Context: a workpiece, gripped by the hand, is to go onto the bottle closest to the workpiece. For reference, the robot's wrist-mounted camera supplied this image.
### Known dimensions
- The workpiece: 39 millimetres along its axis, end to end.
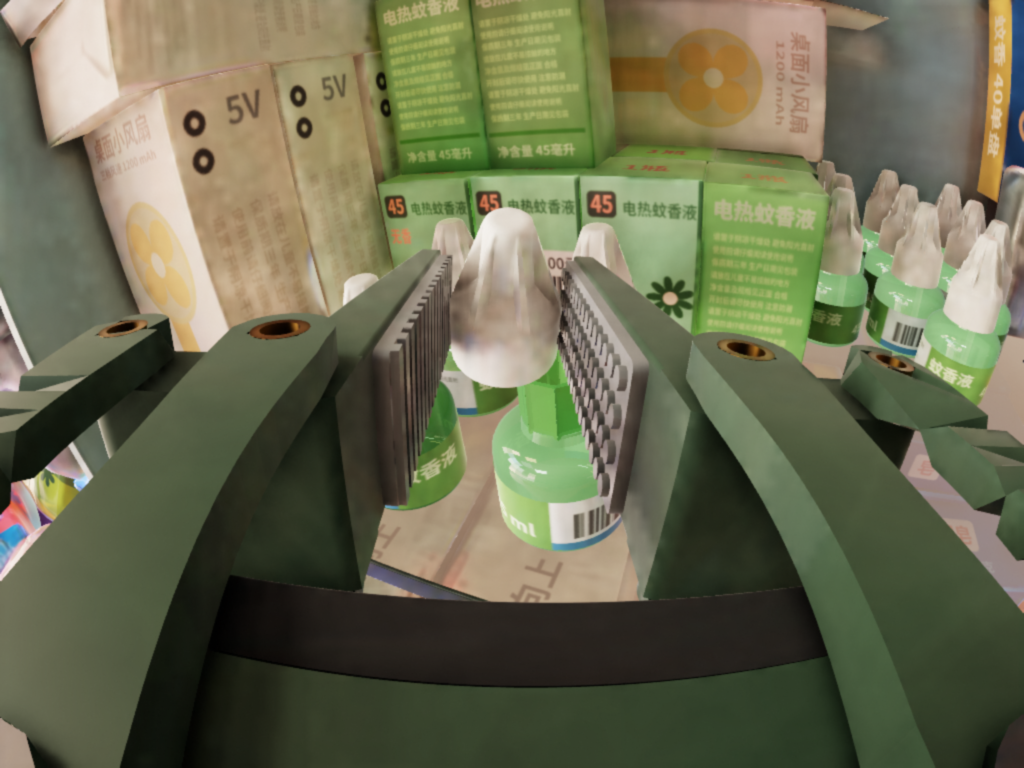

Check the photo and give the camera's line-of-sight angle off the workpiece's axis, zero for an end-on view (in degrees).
41°

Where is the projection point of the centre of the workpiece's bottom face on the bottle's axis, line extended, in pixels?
[554, 342]

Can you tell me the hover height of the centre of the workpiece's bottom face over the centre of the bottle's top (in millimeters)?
6.6 mm

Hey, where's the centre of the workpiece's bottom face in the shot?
[504, 345]

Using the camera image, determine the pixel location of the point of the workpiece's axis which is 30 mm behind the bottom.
[507, 253]

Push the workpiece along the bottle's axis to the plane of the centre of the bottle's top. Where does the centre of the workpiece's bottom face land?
[507, 367]

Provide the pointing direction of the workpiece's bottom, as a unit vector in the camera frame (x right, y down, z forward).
[-0.03, 0.60, 0.80]

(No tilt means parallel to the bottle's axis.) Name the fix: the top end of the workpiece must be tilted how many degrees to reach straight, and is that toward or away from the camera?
20 degrees away from the camera

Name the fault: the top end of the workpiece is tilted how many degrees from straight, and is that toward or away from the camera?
20 degrees toward the camera

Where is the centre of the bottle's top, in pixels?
[556, 364]

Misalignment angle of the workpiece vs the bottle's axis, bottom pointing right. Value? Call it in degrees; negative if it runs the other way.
-7

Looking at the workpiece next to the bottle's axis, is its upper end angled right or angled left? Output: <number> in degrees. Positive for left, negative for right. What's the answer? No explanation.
-7

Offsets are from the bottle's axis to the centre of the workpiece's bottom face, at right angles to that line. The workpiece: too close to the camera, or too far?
Too far

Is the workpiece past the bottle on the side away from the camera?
Yes

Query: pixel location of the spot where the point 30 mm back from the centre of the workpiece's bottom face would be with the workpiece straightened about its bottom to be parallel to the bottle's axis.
[490, 232]
